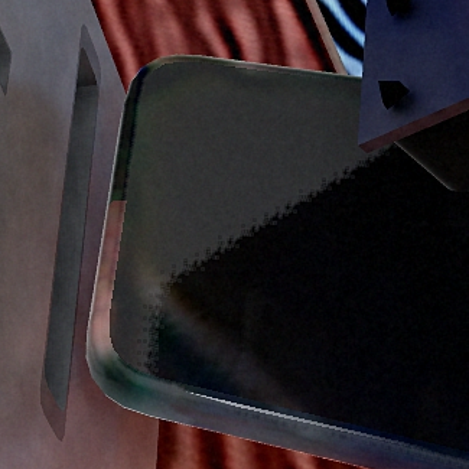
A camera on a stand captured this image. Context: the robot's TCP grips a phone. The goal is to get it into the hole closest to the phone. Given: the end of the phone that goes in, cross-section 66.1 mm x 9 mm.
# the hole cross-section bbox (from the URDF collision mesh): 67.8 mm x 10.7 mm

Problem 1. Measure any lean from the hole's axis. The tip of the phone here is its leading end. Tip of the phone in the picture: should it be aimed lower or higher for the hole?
lower
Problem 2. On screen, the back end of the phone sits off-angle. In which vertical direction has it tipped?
Down
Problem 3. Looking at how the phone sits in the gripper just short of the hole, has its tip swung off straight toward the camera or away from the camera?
Its tip has swung 17° toward the camera.
